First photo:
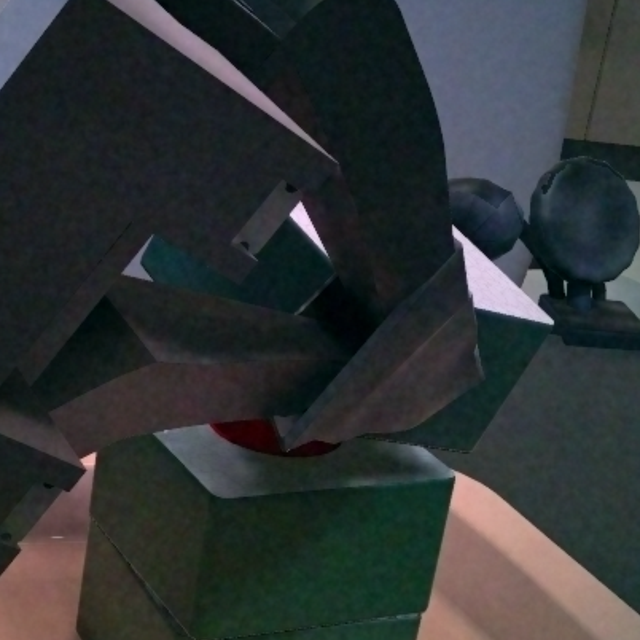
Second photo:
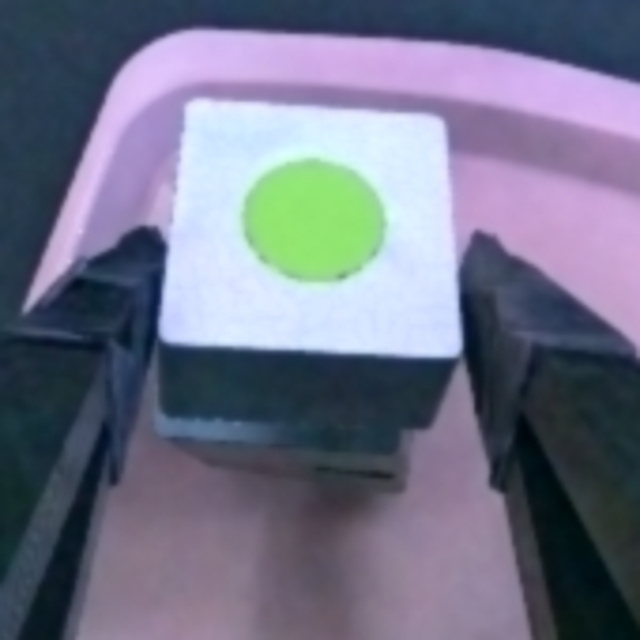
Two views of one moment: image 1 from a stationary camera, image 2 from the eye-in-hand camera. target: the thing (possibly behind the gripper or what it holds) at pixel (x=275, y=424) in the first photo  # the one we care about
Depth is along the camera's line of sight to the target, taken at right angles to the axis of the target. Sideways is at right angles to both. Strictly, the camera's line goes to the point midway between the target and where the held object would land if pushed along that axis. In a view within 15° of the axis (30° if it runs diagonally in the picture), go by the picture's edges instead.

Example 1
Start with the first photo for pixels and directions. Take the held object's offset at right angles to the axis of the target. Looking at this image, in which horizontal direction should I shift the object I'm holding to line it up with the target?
To the left.
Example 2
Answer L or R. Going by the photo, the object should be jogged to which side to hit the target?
L
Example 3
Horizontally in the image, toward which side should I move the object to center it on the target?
The left.
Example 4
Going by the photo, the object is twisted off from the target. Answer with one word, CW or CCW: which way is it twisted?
CCW
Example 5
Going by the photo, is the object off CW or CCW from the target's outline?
It's off 5.0° CCW.
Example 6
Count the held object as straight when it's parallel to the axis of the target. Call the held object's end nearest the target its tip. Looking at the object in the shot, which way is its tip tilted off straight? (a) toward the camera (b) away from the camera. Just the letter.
b
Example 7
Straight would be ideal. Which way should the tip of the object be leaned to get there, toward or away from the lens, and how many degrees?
Toward the lens, 1.7°
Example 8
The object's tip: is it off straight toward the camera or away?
Away, by 1.7°.
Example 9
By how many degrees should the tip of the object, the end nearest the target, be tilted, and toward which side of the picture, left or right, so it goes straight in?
19.1° to the right
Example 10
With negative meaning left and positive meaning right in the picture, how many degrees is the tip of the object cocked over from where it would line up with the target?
-19.1°
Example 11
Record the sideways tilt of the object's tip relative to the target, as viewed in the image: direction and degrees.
Left, 19.1°
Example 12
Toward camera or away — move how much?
3.7 mm away from the camera.
